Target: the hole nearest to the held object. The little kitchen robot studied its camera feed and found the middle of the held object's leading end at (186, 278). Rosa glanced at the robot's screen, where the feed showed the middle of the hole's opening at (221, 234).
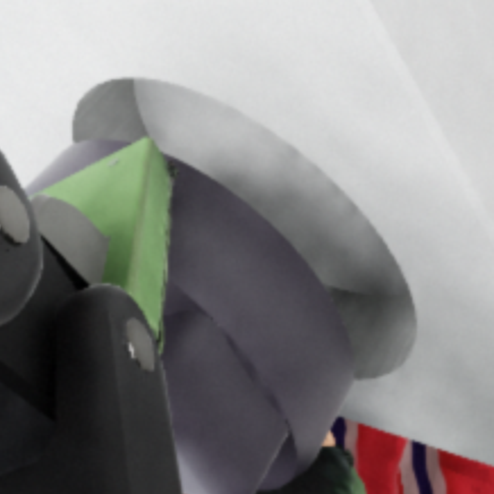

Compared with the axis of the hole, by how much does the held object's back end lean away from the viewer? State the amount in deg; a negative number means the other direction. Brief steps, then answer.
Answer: Leading end at (186, 278)
10 mm back along its center line: (153, 322)
If it were straight, that would be at (152, 323)
The difference has a component of 1.3 px toward the viewer
At about 2.05 px/mm, that's 1.3 / 2.05 = 0.6 mm
Its back end leans asin(0.6 / 10) = 3° that way, so its leading end points away from the viewer
Answer: -3

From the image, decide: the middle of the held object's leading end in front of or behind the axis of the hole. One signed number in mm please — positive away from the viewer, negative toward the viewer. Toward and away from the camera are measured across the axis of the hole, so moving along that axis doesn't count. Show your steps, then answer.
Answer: Leading end at (186, 278), hole at (221, 234)
Gap along the axis ≈ 3.1 mm
Pushed straight in, it lands at (196, 265)
Its miss has a component of 40.0 px away from the viewer
Scale that way ≈ 2.59 px/mm
Offset = 40.0 / 2.59 = 15.4 mm
Answer: 15.4

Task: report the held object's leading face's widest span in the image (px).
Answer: 374 px

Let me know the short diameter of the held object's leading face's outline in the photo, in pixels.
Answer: 168 px

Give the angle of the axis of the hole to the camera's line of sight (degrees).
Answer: 63°
